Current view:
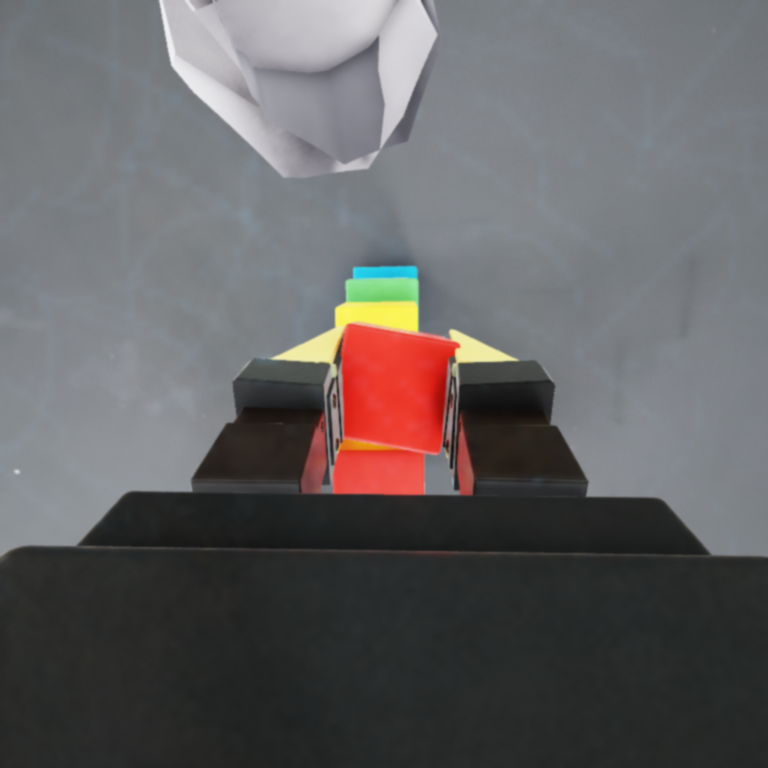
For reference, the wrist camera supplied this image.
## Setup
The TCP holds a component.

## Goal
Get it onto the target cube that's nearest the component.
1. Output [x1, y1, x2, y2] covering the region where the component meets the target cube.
[300, 280, 500, 480]
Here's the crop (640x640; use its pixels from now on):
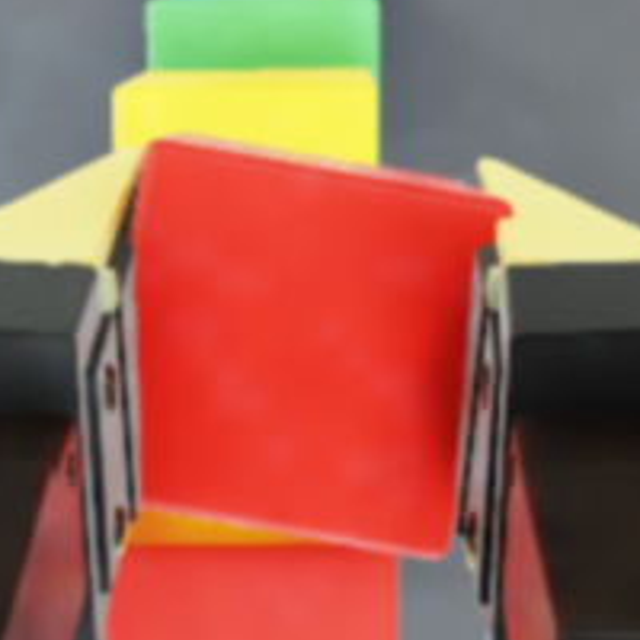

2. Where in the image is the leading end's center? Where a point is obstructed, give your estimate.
[299, 308]

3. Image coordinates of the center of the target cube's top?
[246, 217]

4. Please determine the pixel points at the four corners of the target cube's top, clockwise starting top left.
[109, 85], [379, 82], [379, 346], [118, 348]

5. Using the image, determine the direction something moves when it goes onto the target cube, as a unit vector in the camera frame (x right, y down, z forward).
[0.04, -0.21, 0.98]

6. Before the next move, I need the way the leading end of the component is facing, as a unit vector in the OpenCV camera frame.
[0.02, -0.14, 0.99]

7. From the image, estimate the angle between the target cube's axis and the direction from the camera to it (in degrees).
8.9

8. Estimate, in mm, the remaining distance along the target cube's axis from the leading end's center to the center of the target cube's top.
Unclear when looking along the axis: probably 16 to 36 mm. A look from the side would settle it.

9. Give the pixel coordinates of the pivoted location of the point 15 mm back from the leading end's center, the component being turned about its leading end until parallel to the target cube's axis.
[296, 341]

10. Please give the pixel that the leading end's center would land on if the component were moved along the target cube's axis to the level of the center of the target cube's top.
[304, 259]

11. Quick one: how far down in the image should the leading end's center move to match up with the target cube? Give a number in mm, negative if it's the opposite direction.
-4.7

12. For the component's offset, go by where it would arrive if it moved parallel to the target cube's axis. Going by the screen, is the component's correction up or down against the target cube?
The correction is up on the screen.

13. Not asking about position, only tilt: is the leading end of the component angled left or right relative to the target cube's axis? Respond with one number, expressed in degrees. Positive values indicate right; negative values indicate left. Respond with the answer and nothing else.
-0.8

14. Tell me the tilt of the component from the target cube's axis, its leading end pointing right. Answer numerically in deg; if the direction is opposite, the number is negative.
-0.8

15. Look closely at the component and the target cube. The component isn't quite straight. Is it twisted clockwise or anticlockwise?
clockwise

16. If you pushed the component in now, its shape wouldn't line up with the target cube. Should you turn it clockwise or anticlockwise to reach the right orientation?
Turn it anticlockwise.

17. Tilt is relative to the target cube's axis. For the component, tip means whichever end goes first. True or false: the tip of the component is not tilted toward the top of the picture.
True

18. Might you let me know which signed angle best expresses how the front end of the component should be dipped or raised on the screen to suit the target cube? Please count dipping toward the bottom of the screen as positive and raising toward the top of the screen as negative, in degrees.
-4.3°

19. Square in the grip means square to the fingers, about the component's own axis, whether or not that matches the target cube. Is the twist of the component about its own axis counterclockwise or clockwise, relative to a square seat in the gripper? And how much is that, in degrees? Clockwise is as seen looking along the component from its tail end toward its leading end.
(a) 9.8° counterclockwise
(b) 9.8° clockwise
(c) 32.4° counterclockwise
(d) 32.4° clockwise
b
